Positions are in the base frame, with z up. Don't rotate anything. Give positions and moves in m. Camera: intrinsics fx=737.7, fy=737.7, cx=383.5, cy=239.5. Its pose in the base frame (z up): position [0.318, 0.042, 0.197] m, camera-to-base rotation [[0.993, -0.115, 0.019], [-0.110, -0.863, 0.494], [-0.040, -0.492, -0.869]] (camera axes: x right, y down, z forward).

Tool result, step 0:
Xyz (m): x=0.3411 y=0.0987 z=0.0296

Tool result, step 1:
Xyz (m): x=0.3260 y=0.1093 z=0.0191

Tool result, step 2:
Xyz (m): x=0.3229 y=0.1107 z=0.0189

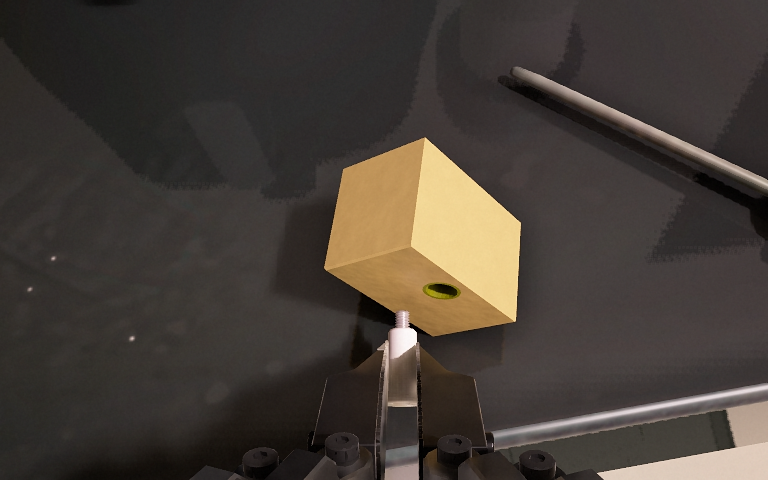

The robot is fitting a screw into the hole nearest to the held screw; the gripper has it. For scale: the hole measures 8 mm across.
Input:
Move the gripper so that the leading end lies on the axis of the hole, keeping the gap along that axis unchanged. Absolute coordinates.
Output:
x=0.3321 y=0.1084 z=0.0246

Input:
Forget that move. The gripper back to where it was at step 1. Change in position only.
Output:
x=0.0031 y=-0.0014 z=0.0002
